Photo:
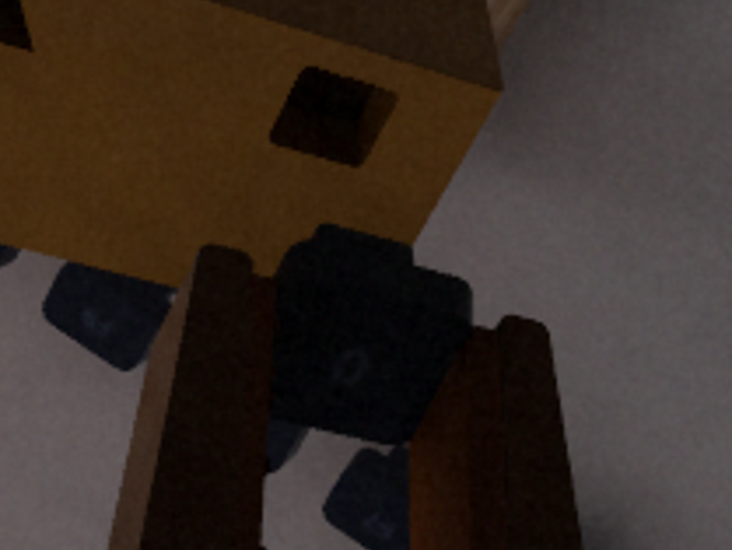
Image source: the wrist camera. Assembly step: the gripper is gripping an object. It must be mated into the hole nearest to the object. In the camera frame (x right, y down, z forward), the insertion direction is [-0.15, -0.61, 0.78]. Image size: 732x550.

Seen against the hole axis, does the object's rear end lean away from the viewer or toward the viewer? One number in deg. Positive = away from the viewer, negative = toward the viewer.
-2
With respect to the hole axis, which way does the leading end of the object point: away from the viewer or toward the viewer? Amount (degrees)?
2° away
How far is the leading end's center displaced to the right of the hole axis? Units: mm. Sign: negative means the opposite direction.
0.3
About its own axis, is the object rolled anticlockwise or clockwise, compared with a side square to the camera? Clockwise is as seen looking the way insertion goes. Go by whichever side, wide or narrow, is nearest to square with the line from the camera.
clockwise
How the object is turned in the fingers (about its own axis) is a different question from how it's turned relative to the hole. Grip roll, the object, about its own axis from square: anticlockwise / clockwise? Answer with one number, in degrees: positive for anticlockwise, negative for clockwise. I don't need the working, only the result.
-2
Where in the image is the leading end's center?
(349, 271)
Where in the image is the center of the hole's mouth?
(333, 118)
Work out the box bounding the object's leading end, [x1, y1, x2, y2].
[282, 220, 416, 319]
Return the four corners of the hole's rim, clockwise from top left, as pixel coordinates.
(304, 64), (401, 93), (360, 169), (265, 142)
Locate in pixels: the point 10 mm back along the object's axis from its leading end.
(355, 352)
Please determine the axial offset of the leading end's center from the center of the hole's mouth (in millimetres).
20.3
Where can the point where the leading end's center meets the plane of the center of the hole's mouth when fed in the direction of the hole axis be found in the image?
(336, 122)
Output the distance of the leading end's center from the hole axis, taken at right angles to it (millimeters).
0.6
